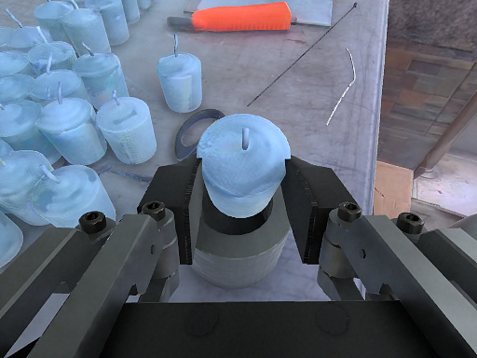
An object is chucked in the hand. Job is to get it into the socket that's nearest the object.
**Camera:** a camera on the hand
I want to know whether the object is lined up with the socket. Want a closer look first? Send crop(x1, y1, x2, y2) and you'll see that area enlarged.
crop(100, 50, 340, 290)
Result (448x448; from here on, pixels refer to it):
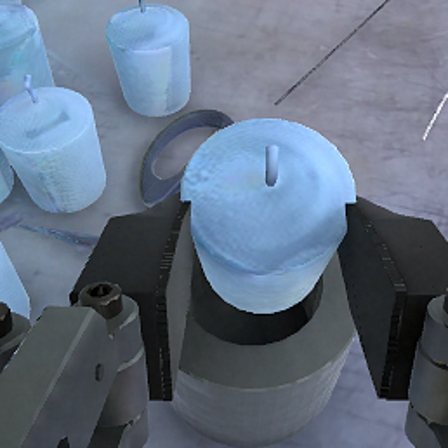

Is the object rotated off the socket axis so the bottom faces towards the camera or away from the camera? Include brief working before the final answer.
Bottom at [262, 258]
50 mm back along its center line: [270, 166]
If it were straight, that would be at [270, 126]
The difference has a component of 36.1 px towards the camera
At about 3.52 px/mm, that's 36.1 / 3.52 = 10.3 mm
Its top leans asin(10.3 / 50) = 12° that way, so its bottom points away from the camera
Answer: away

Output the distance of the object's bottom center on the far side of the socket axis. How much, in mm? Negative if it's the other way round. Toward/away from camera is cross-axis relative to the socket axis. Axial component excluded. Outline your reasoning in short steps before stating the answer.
Bottom at [262, 258], socket at [251, 279]
Gap along the axis ≈ 4.1 mm
Pushed straight in, it lands at [261, 265]
Its miss has a component of 13.6 px away from the camera
Scale that way ≈ 2.96 px/mm
Offset = 13.6 / 2.96 = 4.6 mm
Answer: +4.6
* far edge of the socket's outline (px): [255, 221]
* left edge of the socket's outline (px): [180, 275]
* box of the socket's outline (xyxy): [179, 221, 323, 345]
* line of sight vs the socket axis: 31°
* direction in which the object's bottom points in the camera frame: [-0.03, 0.39, 0.92]
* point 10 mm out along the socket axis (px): [252, 259]
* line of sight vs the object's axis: 21°
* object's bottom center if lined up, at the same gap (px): [252, 271]
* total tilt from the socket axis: 12°
